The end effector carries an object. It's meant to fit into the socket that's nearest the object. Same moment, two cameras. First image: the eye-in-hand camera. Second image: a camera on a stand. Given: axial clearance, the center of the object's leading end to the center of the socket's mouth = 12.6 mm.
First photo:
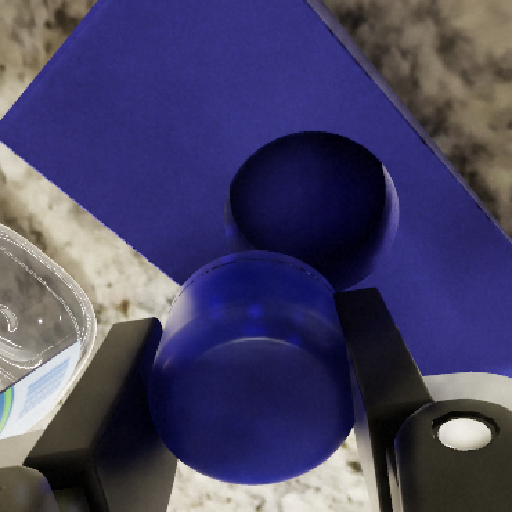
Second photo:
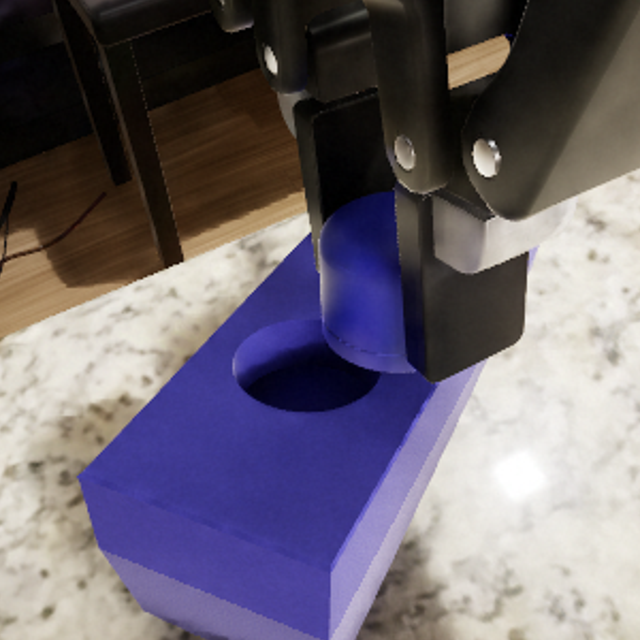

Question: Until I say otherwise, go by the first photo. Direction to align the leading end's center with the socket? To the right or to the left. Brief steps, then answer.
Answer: Leading end at (258, 332), socket at (312, 219)
Gap along the axis ≈ 12.6 mm
Pushed straight in, it lands at (259, 297)
Its miss has a component of 55.5 px to the left
Scale that way ≈ 5.35 px/mm
Offset = 55.5 / 5.35 = 10.4 mm
=> Right
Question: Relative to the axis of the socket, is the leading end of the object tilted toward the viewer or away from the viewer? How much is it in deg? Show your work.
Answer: Leading end at (258, 332)
20 mm back along its center line: (256, 402)
If it were straight, that would be at (254, 409)
The difference has a component of 7.1 px toward the viewer
At about 5.64 px/mm, that's 7.1 / 5.64 = 1.3 mm
Its rear end leans asin(1.3 / 20) = 4° that way, so its leading end points away from the viewer
=> 4° away
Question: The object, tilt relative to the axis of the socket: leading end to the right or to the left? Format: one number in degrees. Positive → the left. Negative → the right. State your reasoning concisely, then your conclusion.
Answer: Leading end at (258, 332)
20 mm back along its center line: (256, 402)
If it were straight, that would be at (254, 409)
The difference has a component of 3.1 px to the right
At about 7.2 px/mm, that's 3.1 / 7.2 = 0.4 mm
Its rear end leans asin(0.4 / 20) = 1° that way, so its leading end points to the left
=> 1
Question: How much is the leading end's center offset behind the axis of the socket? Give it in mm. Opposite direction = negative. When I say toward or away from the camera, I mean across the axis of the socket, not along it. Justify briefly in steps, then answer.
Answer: The first photo: leading end at (258, 332), socket at (312, 219)
The second photo: leading end at (399, 324), socket at (307, 362)
Let g be the gap along the axis, d the offset away from the first photo's camera, and s the offset to the right in the first photo
s ≈ -10.4 mm
In the first photo it looks 17.5 mm out along the axis: 0.36 g + 0.92 d + 0.13 s = 17.5
In the second photo it looks 7.4 mm out along the axis: 0.78 g + 0.23 d + 0.58 s = 7.4
Solving: g = 12.6 mm, d = 15.5 mm
=> 15.5
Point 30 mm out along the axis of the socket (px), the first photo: (326, 300)
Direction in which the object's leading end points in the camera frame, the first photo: [-0.09, -0.39, 0.92]
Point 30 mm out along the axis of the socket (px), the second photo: (306, 235)
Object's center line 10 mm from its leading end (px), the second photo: (399, 281)
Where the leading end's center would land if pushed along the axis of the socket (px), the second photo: (394, 374)
